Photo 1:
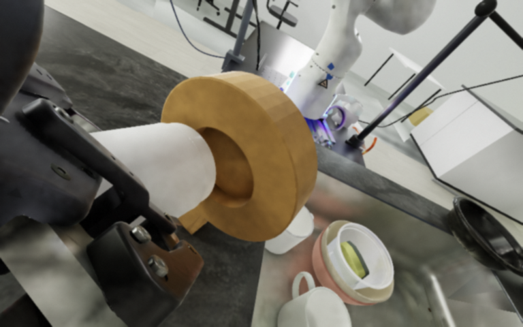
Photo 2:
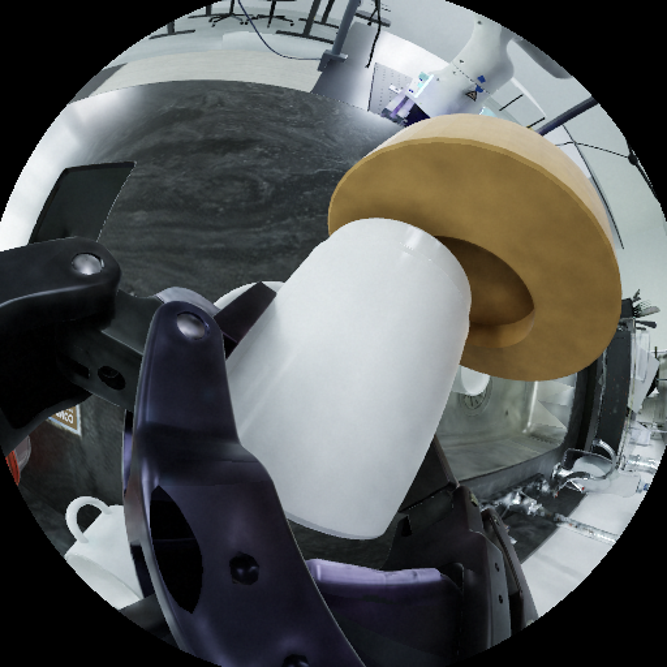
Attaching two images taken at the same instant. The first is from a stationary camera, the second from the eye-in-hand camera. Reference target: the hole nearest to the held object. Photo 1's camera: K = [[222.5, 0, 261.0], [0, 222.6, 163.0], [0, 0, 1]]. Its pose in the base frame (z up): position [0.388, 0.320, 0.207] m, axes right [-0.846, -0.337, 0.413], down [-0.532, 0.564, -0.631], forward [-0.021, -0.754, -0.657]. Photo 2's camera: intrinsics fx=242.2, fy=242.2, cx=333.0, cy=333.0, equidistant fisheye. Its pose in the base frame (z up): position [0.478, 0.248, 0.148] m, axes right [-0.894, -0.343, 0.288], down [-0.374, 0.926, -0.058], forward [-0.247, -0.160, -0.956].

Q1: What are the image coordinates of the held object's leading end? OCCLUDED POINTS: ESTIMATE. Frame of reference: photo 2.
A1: (394, 284)
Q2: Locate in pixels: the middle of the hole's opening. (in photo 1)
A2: (217, 169)
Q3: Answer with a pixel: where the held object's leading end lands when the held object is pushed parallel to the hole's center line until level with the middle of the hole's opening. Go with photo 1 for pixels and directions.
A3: (193, 159)
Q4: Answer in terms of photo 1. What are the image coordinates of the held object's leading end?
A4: (184, 163)
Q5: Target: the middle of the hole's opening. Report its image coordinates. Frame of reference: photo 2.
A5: (458, 301)
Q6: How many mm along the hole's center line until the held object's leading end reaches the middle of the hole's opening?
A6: 9.4 mm
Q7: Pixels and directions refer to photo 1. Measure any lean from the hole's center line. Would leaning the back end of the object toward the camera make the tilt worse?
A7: Yes
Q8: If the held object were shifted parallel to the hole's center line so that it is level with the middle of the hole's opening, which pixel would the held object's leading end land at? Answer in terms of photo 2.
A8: (403, 270)
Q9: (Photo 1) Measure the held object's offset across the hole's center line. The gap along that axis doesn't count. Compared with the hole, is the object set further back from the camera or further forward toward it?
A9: Further back
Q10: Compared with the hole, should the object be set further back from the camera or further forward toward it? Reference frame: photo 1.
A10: Further forward
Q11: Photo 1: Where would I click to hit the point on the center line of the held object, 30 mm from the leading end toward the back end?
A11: (153, 175)
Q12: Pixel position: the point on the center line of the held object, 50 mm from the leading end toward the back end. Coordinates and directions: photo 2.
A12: (339, 385)
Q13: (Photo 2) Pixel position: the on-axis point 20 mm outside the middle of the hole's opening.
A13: (440, 337)
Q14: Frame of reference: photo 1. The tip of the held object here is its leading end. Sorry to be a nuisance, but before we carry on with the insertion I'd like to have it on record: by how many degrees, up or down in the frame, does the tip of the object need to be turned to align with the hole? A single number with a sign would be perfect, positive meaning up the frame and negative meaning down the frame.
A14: +5°
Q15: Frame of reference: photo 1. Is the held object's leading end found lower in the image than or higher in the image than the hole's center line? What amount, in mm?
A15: Higher, 17.2 mm
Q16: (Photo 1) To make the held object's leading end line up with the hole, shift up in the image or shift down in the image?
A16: Down
